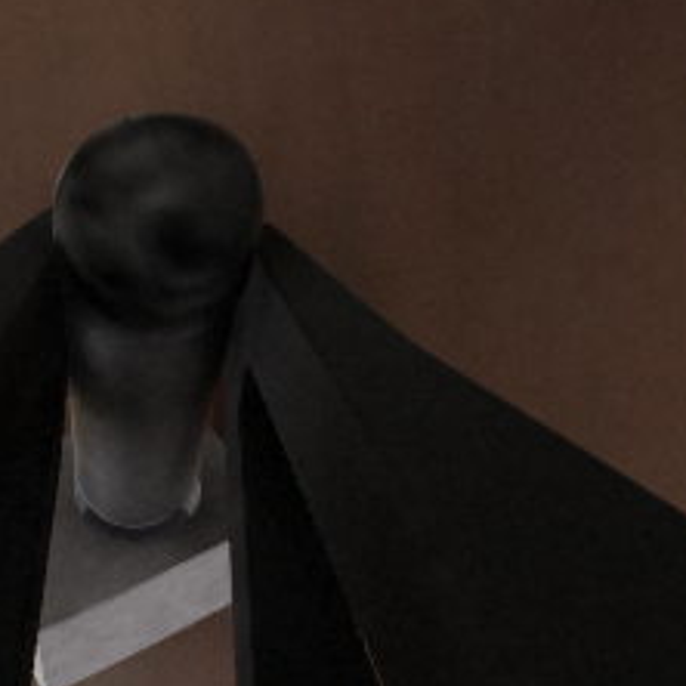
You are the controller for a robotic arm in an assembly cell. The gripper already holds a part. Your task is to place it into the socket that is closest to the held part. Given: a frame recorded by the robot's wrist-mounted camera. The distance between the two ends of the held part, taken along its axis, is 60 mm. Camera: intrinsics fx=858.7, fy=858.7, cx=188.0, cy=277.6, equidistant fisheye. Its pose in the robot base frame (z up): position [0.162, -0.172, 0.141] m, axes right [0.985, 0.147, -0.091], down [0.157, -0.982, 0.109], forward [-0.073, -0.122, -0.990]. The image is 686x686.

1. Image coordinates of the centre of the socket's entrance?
(137, 488)
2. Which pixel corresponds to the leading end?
(133, 482)
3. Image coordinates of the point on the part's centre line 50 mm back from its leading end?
(149, 247)
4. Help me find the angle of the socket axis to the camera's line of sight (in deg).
36.2°
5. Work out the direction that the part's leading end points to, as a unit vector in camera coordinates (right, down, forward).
[-0.08, 0.61, 0.79]
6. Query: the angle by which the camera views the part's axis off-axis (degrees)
23.9°
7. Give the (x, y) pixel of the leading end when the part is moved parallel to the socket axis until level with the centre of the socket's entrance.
(133, 488)
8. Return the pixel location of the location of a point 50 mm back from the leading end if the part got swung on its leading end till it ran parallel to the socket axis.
(150, 167)
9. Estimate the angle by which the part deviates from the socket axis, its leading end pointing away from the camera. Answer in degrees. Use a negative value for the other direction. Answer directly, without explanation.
12.7
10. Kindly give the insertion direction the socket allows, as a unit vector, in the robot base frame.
[0.00, -0.84, -0.54]
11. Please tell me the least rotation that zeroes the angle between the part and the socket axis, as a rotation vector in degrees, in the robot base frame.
[-12, -1, 2]
